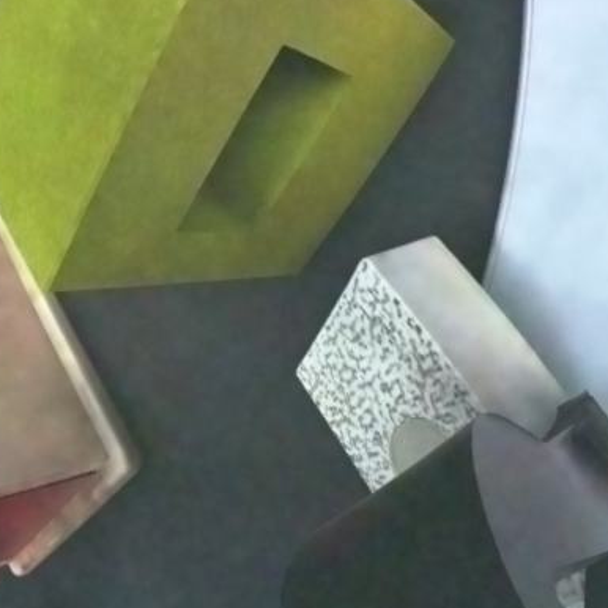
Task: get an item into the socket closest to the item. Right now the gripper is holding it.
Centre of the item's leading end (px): (362, 306)
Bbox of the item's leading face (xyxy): [293, 232, 433, 372]
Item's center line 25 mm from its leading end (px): (434, 399)
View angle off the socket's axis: 57 degrees
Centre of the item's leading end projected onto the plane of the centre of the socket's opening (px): (292, 229)
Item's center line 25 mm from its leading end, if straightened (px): (439, 397)

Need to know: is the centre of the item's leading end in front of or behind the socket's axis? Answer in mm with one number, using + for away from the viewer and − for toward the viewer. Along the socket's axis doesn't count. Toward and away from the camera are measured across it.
+29.4

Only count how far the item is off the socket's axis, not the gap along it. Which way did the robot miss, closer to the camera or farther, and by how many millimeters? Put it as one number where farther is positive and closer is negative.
+29.4 mm

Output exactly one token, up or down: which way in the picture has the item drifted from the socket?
down

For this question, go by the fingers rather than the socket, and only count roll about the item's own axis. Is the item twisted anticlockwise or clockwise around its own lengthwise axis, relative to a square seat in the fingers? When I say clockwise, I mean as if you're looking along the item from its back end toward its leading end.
Anticlockwise

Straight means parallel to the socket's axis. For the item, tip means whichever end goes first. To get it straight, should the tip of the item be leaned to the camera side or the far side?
Lean it 4° to the camera side.

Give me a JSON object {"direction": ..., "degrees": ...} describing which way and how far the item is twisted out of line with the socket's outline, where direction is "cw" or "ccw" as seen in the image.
{"direction": "ccw", "degrees": 19}

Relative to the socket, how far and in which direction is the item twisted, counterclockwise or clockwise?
It's twisted 19° counterclockwise.
